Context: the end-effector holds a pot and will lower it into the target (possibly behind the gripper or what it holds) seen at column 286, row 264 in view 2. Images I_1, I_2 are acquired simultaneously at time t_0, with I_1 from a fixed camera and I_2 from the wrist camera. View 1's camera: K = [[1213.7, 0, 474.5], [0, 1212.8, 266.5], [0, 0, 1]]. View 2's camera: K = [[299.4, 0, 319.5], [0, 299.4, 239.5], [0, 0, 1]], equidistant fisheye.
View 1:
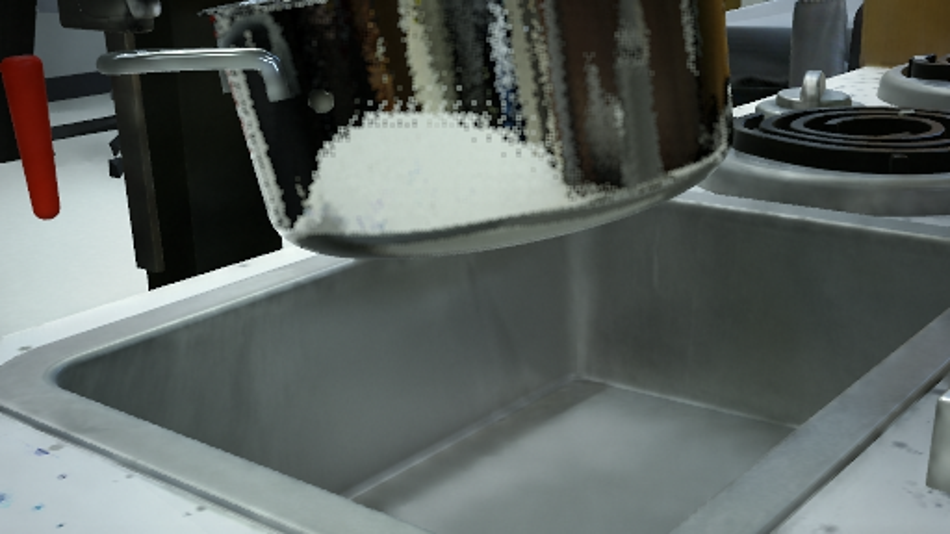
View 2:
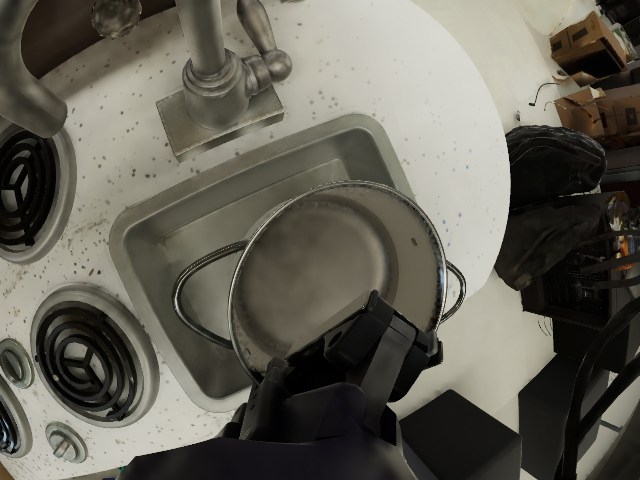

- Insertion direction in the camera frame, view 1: [0.03, 0.96, 0.29]
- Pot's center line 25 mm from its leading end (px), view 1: (487, 106)
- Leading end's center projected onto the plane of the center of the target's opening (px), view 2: (307, 274)
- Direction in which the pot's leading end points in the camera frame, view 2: [-0.36, -0.11, 0.93]
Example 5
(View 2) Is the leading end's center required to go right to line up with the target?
No
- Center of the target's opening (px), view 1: (578, 304)
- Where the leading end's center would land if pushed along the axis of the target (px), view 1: (507, 306)
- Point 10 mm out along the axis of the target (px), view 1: (578, 268)
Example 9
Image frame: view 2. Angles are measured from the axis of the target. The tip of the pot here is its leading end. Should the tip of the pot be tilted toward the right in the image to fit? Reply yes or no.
yes
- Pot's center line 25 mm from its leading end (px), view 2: (329, 289)
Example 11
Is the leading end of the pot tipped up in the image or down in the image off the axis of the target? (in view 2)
Up
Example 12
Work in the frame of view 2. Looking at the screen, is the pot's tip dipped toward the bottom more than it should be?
No
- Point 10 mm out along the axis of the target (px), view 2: (288, 265)
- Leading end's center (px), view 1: (505, 202)
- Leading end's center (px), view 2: (315, 280)
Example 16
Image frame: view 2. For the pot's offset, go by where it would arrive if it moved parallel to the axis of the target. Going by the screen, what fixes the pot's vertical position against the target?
Bring it higher
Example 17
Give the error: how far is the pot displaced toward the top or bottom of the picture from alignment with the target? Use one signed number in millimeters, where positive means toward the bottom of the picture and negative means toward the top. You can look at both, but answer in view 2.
+9 mm
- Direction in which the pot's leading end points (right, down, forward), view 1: [0.18, 0.95, 0.25]
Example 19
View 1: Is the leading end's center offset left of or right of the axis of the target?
Left
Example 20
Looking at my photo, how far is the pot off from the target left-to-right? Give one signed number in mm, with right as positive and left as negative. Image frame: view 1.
-19 mm
